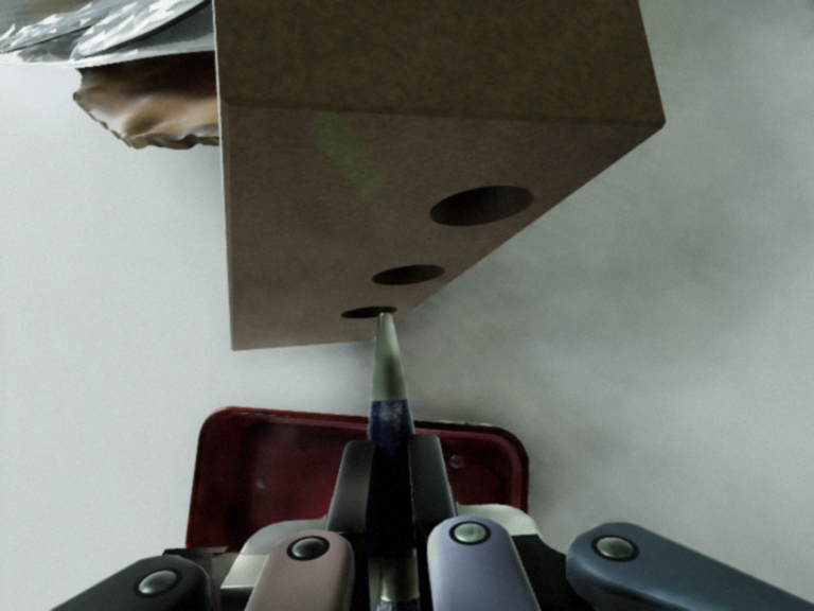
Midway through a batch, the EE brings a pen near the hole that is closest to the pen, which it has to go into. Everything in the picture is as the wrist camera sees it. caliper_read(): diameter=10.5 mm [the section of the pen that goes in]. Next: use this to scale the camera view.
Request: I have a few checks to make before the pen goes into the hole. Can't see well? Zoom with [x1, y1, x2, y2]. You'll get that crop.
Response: [230, 200, 510, 480]
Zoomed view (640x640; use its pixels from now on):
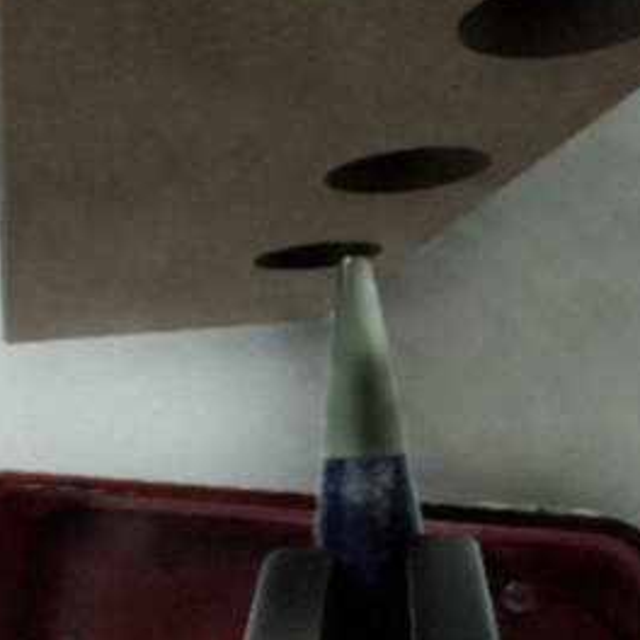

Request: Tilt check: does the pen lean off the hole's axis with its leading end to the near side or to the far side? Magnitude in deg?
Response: near side, 5 deg

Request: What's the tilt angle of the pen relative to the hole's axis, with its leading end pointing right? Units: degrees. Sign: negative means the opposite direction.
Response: 4

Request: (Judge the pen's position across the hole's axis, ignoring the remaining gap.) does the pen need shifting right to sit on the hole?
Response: yes

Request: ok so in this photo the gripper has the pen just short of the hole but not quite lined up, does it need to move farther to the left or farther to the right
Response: farther to the right

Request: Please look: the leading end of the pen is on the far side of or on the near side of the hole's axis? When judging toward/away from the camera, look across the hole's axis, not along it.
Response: far side

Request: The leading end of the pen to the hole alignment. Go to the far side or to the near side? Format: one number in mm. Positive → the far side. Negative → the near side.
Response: -4.5

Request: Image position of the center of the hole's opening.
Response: [408, 171]

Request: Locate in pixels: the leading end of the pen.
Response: [354, 257]

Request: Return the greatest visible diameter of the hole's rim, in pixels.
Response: 169 px

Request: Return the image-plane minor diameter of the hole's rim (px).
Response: 42 px

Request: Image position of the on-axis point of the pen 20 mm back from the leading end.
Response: [364, 465]

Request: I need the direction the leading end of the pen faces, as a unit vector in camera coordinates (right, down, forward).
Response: [-0.06, -0.99, 0.12]

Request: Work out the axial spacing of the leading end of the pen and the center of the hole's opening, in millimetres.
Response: 6.8 mm

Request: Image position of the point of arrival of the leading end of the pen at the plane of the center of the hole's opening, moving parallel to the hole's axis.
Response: [346, 190]

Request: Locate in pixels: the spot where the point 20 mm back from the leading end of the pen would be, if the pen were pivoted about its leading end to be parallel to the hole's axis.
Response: [377, 464]
